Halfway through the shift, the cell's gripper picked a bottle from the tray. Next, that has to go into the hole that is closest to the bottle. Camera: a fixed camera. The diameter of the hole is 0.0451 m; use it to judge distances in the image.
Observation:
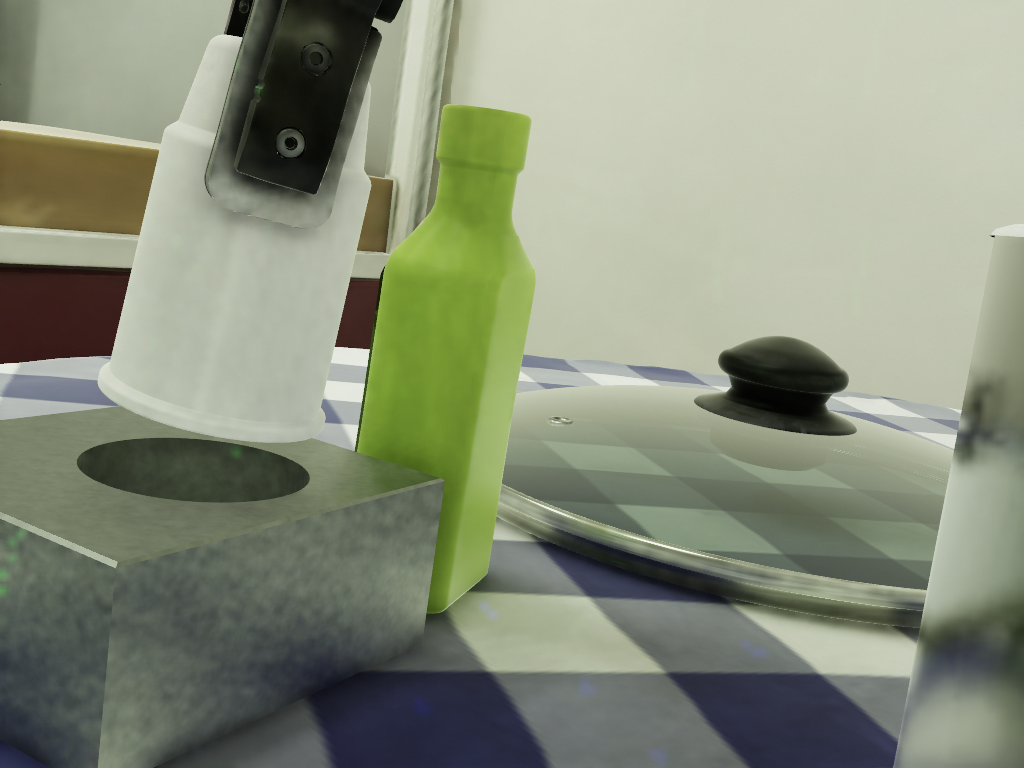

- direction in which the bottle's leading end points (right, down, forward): [-0.27, 0.95, 0.19]
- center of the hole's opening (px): (196, 467)

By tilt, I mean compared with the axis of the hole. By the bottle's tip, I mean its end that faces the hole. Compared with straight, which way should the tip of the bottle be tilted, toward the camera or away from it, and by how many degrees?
Toward the camera, 3°
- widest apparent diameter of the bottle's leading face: 230 px
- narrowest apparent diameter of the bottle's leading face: 59 px

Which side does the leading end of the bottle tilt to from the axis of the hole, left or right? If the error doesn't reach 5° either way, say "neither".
left

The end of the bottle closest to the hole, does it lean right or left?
It leans left.
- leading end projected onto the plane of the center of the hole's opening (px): (206, 468)
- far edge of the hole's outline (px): (199, 439)
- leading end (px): (213, 404)
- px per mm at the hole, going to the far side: 1.4
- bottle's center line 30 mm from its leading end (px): (246, 258)
